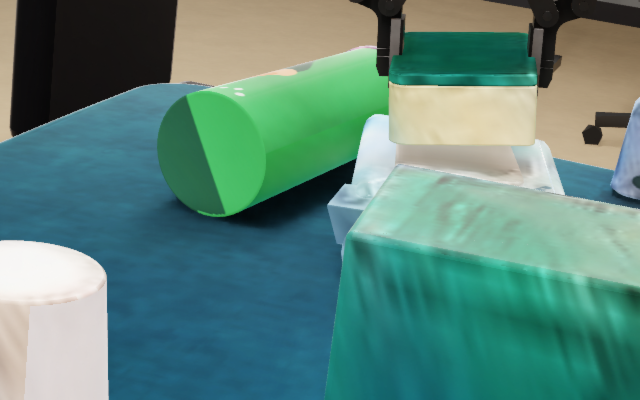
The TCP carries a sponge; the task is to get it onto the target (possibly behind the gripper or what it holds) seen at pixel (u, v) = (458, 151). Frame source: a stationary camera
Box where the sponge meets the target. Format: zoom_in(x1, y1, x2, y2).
zoom_in(340, 0, 560, 220)
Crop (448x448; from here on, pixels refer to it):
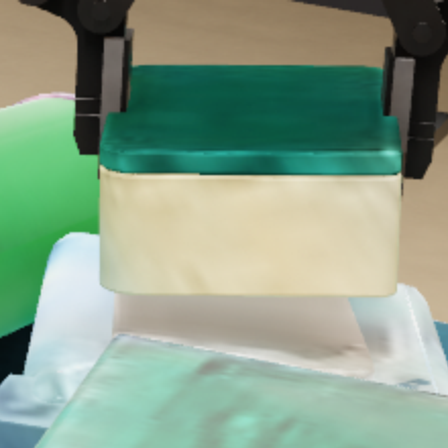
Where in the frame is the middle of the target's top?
x=240, y=308
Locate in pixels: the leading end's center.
x=249, y=242
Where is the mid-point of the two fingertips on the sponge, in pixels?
x=248, y=182
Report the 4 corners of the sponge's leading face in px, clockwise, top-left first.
x=117, y=190, x=385, y=194, x=401, y=301, x=96, y=295
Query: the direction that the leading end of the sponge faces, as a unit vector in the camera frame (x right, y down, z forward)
[0.01, 0.95, 0.31]
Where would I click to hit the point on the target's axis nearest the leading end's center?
x=250, y=242
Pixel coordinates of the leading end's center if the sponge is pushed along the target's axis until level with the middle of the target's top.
x=239, y=307
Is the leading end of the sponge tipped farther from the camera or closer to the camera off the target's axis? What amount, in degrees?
1° farther
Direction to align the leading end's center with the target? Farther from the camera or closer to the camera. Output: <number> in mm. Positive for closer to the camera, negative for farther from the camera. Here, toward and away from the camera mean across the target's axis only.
0
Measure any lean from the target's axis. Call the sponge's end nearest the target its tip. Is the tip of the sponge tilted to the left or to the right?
The tip is tilted to the right.
